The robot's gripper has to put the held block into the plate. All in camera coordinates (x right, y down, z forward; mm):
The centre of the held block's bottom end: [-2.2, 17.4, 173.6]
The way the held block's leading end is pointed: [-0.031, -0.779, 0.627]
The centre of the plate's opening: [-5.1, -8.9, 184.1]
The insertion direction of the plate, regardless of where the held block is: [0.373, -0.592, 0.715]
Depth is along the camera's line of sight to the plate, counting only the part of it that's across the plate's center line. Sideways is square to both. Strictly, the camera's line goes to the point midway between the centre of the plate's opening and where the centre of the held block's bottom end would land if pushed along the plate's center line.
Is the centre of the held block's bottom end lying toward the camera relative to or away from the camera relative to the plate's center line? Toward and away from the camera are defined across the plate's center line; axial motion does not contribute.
Away

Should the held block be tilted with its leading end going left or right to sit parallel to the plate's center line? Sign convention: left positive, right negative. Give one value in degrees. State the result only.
-26.2

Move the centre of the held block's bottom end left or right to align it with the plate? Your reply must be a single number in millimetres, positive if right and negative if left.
-16.5

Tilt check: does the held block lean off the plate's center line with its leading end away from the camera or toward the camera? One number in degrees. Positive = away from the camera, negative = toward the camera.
-1.1
